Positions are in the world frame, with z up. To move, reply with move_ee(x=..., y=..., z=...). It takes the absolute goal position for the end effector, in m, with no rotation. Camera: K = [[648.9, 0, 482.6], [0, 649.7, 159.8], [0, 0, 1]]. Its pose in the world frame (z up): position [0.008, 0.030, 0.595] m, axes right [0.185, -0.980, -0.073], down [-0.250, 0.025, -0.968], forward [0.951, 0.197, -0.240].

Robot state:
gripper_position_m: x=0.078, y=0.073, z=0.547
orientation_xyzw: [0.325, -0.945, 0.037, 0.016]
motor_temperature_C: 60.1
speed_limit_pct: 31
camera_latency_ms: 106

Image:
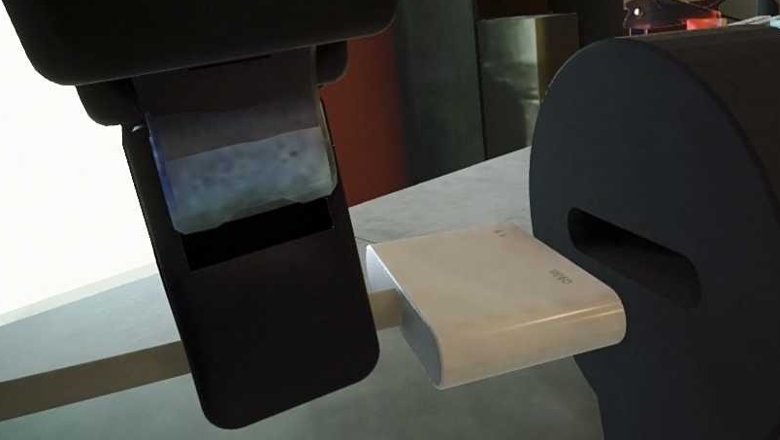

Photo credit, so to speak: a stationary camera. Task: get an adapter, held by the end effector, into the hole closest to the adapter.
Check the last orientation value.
[0.325, -0.945, 0.037, 0.016]
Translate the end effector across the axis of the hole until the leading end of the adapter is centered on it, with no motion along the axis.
move_ee(x=0.082, y=0.075, z=0.546)
